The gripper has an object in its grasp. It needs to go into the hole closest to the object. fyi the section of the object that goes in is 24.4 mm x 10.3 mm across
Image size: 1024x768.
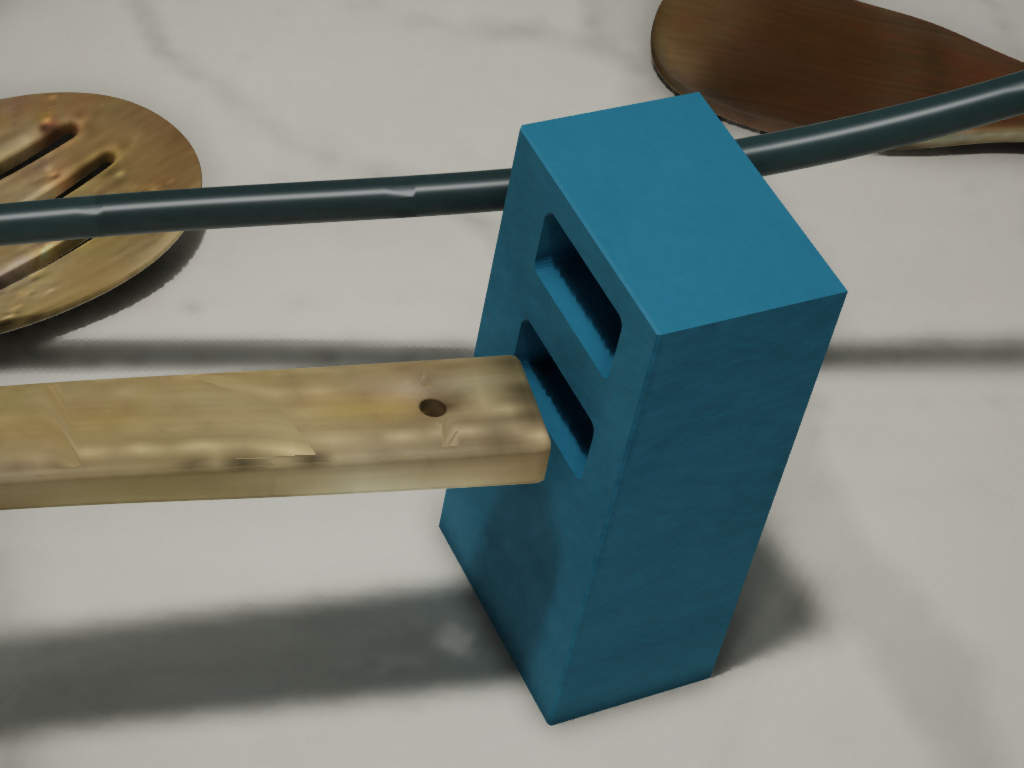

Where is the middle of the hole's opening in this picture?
(551, 397)

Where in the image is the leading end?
(533, 417)

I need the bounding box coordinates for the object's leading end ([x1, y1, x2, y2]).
[511, 351, 556, 484]

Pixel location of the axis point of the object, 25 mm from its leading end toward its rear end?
(394, 428)

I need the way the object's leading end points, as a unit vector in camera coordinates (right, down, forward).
[0.96, -0.07, 0.29]

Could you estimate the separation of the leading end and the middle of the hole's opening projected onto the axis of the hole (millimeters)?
6.3

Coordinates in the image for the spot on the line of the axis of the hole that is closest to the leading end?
(519, 405)

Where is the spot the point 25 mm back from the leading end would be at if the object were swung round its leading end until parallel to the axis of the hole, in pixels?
(402, 449)

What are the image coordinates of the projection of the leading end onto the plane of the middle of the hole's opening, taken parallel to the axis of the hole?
(565, 409)

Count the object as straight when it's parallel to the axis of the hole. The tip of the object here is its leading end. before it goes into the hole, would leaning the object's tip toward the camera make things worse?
yes

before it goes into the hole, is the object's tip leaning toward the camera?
yes

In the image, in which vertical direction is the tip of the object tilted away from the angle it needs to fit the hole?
Down

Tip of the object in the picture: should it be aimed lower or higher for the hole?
higher

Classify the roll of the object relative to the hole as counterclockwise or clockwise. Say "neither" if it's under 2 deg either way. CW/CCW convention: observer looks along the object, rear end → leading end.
Counterclockwise

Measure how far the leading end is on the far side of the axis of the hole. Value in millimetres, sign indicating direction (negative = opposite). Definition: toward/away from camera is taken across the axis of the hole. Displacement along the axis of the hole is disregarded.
-4.6

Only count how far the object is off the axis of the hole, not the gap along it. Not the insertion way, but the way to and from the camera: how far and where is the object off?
4.6 mm too close to the camera

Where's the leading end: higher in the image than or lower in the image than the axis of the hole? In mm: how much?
2.6 mm lower

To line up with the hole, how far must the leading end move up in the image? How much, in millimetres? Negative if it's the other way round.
2.6
